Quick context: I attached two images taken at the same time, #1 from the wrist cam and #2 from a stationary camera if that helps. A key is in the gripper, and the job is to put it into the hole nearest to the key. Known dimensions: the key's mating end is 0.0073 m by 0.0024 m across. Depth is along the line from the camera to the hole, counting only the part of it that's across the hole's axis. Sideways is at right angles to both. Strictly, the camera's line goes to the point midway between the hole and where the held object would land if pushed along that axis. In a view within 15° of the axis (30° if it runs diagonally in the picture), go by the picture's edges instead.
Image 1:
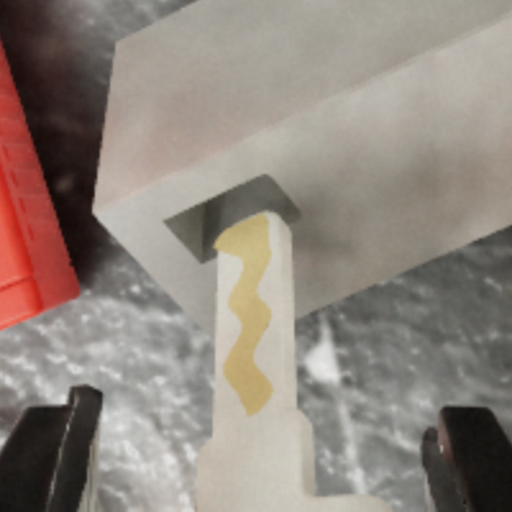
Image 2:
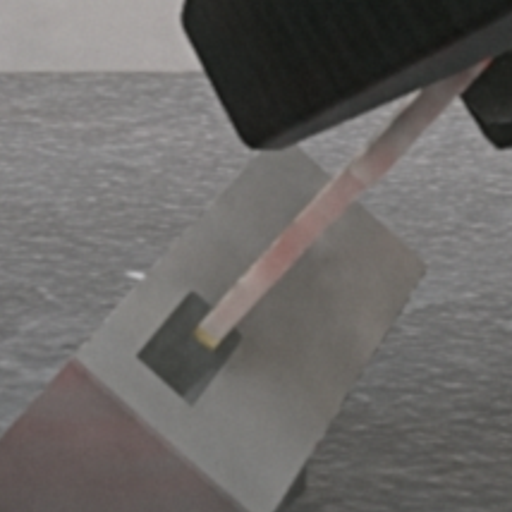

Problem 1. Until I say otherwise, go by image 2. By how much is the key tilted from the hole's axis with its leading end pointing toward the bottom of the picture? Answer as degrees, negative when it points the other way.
+2

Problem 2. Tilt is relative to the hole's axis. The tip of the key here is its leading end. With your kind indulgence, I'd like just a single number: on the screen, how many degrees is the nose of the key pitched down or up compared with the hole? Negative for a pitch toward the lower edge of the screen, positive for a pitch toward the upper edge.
-2°

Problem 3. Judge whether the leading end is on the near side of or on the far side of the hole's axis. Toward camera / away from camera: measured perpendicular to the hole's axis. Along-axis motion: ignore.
Far side

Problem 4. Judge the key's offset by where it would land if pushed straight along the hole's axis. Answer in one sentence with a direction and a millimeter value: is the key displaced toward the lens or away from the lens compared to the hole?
It is displaced 2 mm away from the lens.

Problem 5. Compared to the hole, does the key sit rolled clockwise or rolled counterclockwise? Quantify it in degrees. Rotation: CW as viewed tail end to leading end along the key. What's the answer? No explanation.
Clockwise, 1 degree

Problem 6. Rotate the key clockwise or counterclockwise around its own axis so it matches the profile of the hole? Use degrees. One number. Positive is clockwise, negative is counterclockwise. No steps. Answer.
-1

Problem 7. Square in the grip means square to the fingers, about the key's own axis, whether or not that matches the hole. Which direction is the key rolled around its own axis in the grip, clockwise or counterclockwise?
Counterclockwise

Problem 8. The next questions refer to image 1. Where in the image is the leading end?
[252, 224]

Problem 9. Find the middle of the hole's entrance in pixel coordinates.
[233, 219]

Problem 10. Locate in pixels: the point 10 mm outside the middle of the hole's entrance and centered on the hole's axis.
[232, 303]

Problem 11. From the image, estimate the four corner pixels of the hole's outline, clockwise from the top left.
[161, 221], [267, 171], [305, 217], [201, 264]

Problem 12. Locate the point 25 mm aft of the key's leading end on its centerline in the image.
[252, 461]

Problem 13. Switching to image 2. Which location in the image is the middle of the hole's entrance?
[191, 346]

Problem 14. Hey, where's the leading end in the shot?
[210, 331]

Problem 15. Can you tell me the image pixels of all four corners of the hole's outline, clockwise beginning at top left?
[191, 288], [245, 336], [191, 407], [134, 356]

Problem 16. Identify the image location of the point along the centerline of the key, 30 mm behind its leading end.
[388, 140]

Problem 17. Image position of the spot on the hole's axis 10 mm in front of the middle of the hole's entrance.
[246, 291]

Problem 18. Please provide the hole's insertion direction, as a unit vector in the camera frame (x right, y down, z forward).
[-0.63, 0.60, 0.50]

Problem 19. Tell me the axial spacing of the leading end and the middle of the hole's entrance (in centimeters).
0.1 cm

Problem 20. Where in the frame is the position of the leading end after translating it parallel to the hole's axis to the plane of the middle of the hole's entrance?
[203, 338]

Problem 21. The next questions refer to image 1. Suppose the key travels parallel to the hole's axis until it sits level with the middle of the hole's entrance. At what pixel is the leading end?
[252, 213]
